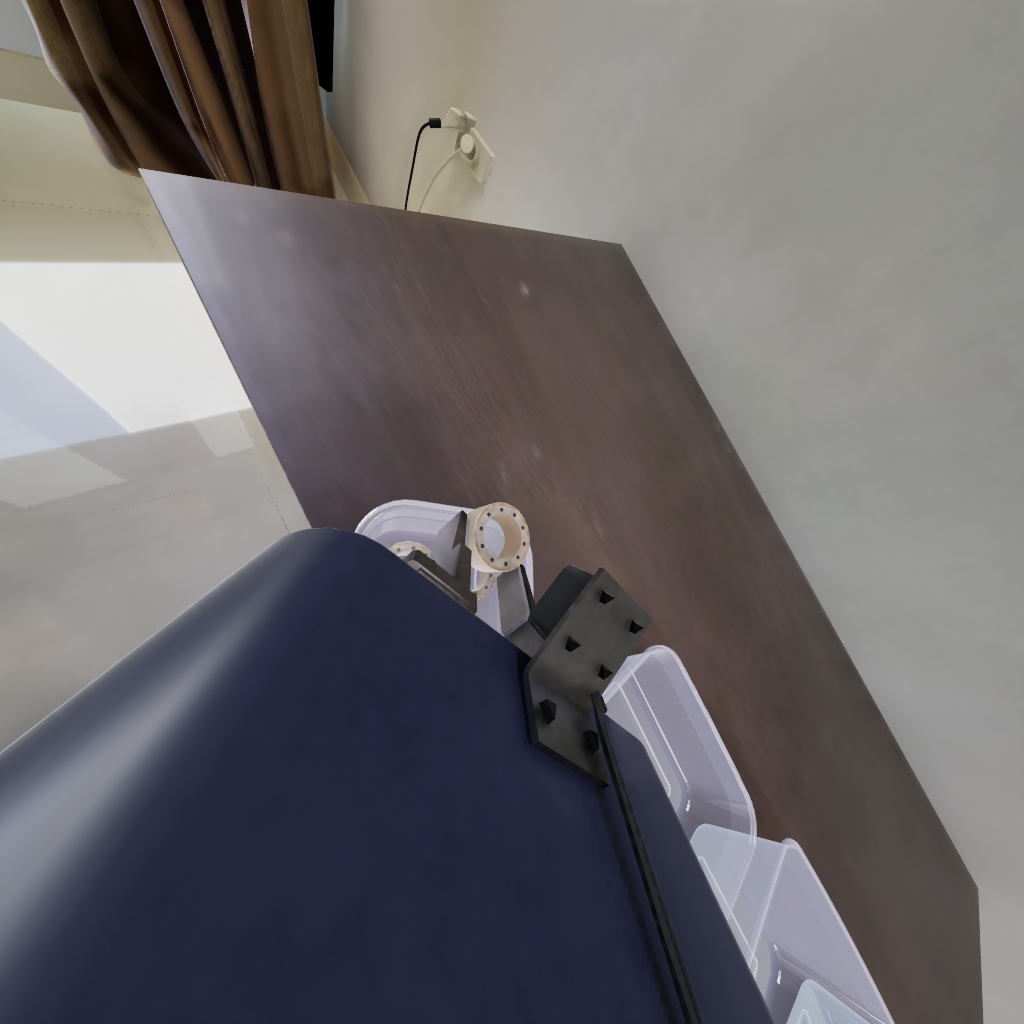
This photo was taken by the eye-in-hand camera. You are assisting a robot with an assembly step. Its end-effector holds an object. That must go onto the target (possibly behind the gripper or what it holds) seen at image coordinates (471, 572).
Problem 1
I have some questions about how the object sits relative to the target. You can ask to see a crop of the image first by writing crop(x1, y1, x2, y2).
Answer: crop(410, 460, 570, 620)
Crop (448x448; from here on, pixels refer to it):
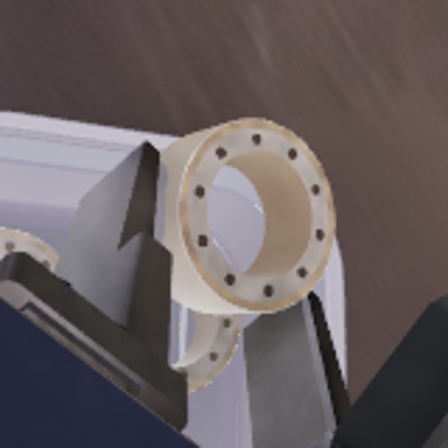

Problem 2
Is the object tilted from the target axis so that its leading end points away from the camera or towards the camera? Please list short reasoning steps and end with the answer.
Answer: Leading end at (215, 221)
10 mm back along its center line: (241, 217)
If it were straight, that would be at (234, 212)
The difference has a component of 4.9 px away from the camera
At about 4.12 px/mm, that's 4.9 / 4.12 = 1.2 mm
Its tail end leans asin(1.2 / 10) = 7° that way, so its leading end points towards the camera
=> towards

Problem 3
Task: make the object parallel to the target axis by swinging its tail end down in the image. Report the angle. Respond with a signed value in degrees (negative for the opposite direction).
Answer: -9
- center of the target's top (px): (172, 315)
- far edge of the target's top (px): (236, 286)
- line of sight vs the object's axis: 33 deg
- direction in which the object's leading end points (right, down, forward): [-0.61, 0.16, 0.78]
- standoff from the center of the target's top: 44.8 mm
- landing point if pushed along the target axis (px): (150, 255)
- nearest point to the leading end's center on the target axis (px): (242, 292)
